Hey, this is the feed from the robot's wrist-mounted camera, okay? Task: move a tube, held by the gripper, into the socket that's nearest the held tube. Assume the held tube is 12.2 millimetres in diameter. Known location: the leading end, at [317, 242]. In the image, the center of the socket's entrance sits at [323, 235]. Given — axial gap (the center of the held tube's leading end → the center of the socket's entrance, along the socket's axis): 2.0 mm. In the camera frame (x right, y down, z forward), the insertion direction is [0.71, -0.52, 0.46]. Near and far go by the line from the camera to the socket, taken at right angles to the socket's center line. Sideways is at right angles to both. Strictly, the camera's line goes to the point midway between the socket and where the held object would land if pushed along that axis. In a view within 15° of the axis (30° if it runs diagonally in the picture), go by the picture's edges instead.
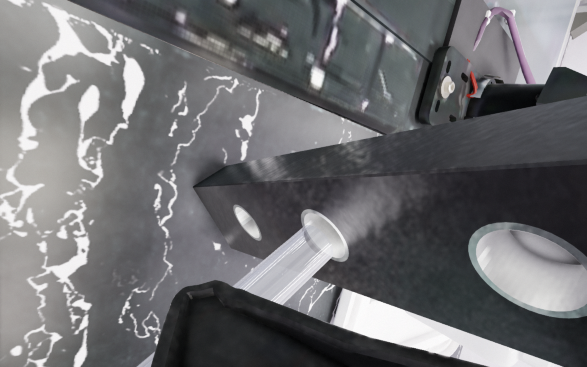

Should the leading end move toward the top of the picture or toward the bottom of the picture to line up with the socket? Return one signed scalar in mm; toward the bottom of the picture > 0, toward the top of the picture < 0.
-0.1

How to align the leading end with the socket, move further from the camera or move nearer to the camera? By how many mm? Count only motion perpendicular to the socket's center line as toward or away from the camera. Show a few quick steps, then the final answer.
Leading end at [317, 242], socket at [323, 235]
Gap along the axis ≈ 2.0 mm
Pushed straight in, it lands at [321, 238]
Its miss has a component of 3.1 px further from the camera
Scale that way ≈ 1.46 px/mm
Offset = 3.1 / 1.46 = 2.1 mm
So: 2.1 mm nearer

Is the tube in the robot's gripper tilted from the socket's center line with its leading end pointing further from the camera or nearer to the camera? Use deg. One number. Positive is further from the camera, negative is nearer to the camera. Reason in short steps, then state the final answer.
Leading end at [317, 242]
20 mm back along its center line: [268, 285]
If it were straight, that would be at [266, 286]
The difference has a component of 1.8 px nearer to the camera
At about 0.92 px/mm, that's 1.8 / 0.92 = 2.0 mm
Its back end leans asin(2.0 / 20) = 6° that way, so its leading end points further from the camera
So: 6

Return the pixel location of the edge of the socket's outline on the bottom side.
[342, 257]

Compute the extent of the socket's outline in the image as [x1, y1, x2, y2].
[304, 213, 344, 258]

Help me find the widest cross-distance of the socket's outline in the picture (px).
56

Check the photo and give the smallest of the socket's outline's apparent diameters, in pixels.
24

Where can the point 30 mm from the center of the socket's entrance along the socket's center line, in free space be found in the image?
[244, 306]

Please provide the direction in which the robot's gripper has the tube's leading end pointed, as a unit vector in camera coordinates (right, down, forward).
[0.68, -0.49, 0.55]

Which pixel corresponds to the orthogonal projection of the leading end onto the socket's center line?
[319, 239]

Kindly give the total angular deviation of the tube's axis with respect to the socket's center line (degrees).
6
